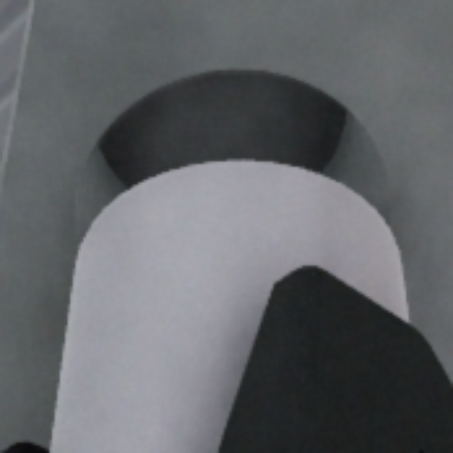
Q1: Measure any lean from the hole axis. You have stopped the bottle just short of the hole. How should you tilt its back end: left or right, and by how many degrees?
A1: Right, 6°
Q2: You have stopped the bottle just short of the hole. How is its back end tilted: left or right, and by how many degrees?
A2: Left, 6°
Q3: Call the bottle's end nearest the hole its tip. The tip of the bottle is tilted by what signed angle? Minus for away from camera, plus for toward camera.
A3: +19°
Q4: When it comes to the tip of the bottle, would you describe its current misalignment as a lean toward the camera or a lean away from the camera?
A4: Toward
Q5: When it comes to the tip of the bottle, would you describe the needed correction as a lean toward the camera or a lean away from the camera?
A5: Away
